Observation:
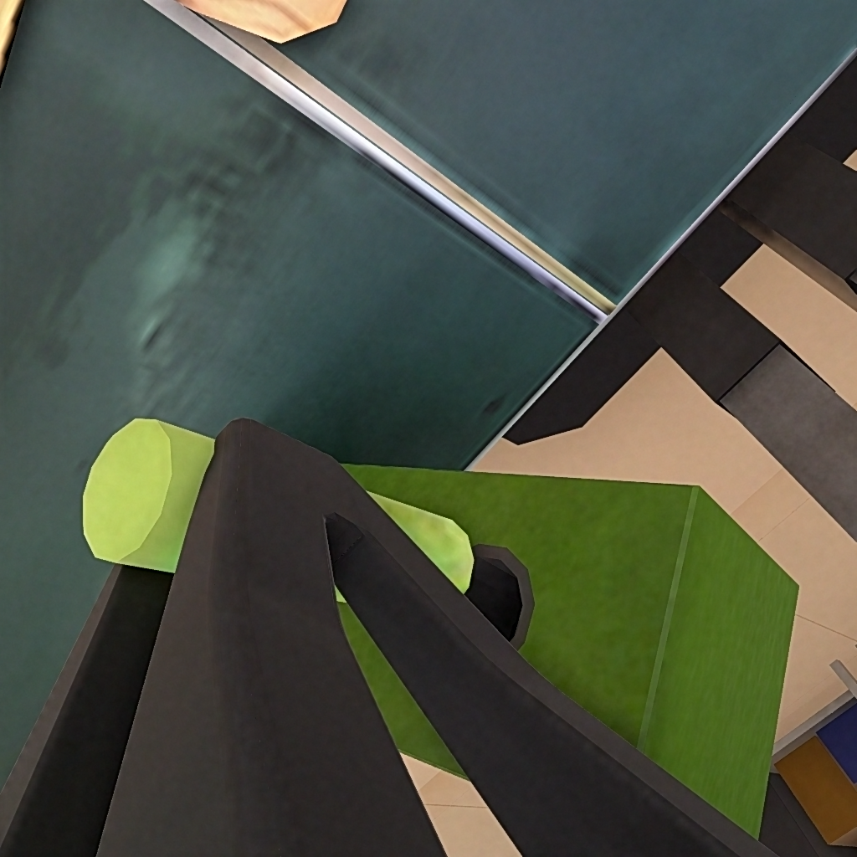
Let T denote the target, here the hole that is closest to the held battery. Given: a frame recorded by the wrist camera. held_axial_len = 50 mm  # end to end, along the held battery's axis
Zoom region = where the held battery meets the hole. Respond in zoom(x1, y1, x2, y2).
zoom(340, 440, 610, 710)
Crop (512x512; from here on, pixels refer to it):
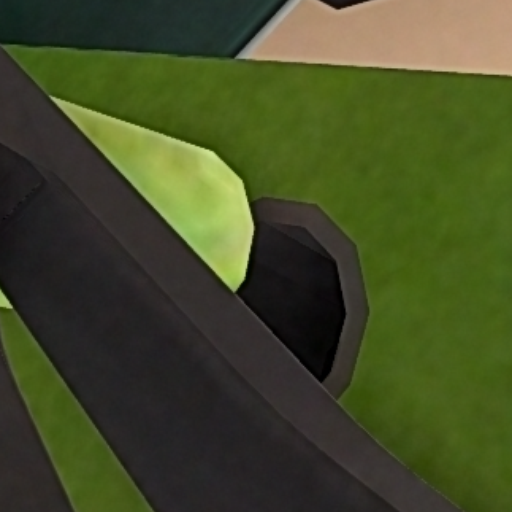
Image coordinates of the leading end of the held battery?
[183, 241]
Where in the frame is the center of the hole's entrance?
[253, 324]
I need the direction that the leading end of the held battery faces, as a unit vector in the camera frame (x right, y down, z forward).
[0.60, 0.28, 0.75]
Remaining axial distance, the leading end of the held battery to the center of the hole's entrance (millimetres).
11.1 mm
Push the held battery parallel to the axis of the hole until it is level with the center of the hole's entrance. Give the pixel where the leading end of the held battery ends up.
[268, 286]
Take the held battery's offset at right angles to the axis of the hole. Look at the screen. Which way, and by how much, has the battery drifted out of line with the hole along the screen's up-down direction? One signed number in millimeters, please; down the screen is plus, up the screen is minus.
-3.2 mm
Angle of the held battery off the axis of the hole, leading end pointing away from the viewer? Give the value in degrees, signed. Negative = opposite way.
6
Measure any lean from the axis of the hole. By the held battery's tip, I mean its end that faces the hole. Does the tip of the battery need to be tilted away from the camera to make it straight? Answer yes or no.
no
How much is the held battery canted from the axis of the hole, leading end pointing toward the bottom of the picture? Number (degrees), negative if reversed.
-8
